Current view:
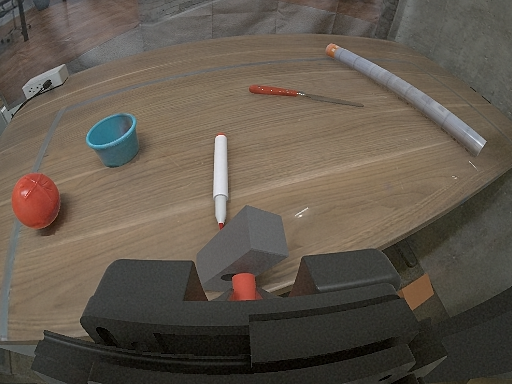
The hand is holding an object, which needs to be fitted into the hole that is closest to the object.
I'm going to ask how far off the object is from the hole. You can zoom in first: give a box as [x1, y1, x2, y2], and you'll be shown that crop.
[200, 230, 300, 330]
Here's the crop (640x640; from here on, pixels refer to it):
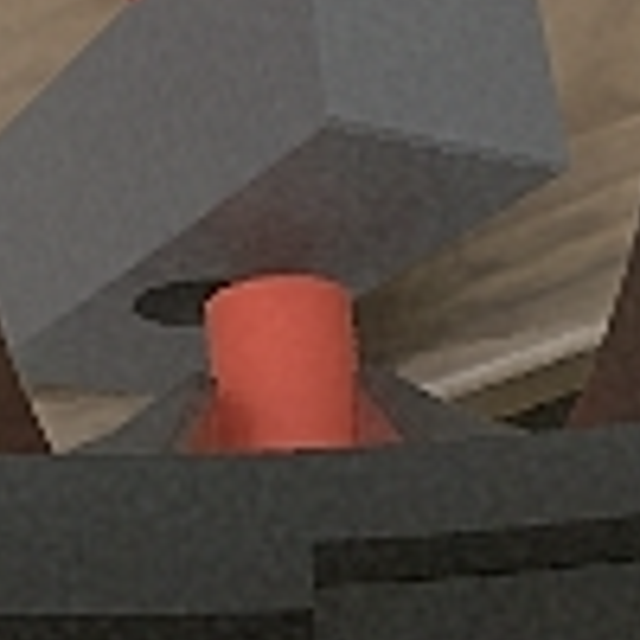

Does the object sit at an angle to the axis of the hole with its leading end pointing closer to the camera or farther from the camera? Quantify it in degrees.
0°

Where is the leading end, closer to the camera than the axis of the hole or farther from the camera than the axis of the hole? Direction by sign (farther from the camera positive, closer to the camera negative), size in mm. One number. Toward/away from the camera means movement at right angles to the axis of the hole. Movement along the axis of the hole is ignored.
-14

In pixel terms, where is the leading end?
(277, 300)

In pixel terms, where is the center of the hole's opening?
(201, 303)

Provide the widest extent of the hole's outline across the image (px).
140 px

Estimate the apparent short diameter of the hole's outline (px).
47 px

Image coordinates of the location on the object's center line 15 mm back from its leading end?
(290, 435)

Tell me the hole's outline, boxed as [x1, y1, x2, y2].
[131, 278, 271, 326]

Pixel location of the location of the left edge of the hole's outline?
(131, 308)

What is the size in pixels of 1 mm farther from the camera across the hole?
2.9

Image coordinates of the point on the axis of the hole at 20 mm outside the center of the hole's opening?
(215, 470)

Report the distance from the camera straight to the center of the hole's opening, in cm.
18.5 cm

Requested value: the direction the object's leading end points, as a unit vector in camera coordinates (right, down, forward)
[-0.10, -0.77, 0.63]

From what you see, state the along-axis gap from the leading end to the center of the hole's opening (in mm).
5 mm

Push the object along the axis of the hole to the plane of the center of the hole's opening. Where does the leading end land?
(273, 253)

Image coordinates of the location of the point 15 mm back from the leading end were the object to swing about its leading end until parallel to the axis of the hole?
(291, 435)
